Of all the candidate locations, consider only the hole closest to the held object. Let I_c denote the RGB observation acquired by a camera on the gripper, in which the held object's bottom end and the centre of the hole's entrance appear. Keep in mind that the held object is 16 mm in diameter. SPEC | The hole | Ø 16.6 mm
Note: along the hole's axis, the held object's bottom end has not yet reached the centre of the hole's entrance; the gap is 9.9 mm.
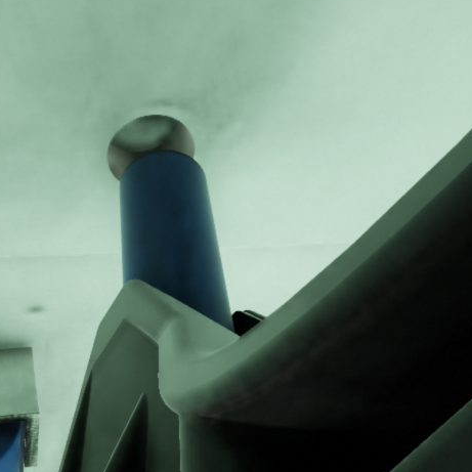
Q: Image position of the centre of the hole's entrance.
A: [151, 153]

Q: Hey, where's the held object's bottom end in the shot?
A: [163, 185]

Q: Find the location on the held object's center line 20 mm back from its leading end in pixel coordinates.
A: [170, 252]

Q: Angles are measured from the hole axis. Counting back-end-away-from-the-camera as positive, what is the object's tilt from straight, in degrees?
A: -4 degrees

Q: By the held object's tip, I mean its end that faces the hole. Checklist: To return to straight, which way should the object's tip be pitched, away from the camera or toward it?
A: The tip should be pitched 4° toward the camera.

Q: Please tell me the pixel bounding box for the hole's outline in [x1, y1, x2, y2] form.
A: [107, 115, 194, 189]

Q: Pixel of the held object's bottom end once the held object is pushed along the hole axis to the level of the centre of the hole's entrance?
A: [153, 156]

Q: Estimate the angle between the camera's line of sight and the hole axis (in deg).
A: 35

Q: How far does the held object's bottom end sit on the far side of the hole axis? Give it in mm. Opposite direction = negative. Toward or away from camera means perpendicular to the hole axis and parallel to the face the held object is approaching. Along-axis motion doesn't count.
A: +1
